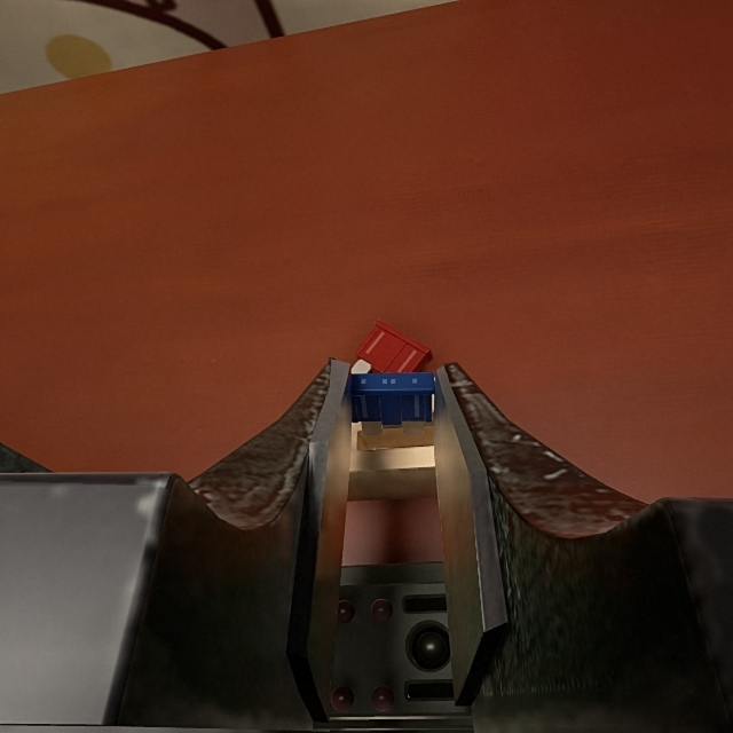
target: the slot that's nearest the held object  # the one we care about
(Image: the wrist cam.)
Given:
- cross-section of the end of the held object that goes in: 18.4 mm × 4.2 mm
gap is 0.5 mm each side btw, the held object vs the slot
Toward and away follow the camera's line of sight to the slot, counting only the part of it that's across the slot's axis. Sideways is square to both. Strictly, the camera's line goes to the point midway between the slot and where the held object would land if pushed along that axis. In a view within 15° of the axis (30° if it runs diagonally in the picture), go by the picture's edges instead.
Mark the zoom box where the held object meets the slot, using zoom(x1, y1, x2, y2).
zoom(310, 350, 450, 490)
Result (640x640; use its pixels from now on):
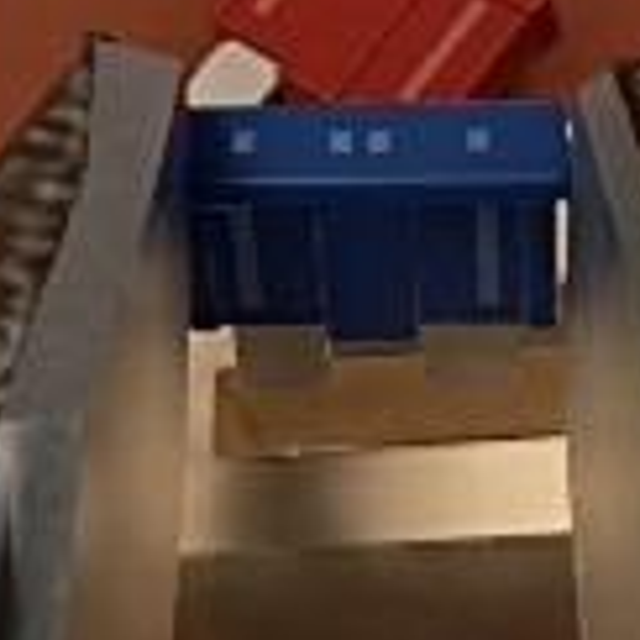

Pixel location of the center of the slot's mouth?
(394, 401)

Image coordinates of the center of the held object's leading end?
(379, 384)

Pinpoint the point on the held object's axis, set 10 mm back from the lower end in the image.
(370, 266)

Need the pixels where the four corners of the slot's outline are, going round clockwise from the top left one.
(213, 367), (578, 342), (581, 436), (211, 459)

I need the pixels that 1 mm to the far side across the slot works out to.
17.6

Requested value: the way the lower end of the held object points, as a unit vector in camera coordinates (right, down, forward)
[0.07, 0.65, 0.76]

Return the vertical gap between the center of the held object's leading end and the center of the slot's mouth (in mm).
2.3

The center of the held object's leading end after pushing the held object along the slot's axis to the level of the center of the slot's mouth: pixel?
(387, 401)

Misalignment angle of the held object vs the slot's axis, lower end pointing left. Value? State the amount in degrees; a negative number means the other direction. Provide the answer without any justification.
+11

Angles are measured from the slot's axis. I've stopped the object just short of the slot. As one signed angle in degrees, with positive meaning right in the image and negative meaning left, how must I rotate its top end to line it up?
-11°

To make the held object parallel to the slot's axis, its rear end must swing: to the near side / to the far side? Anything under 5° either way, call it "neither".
Near side
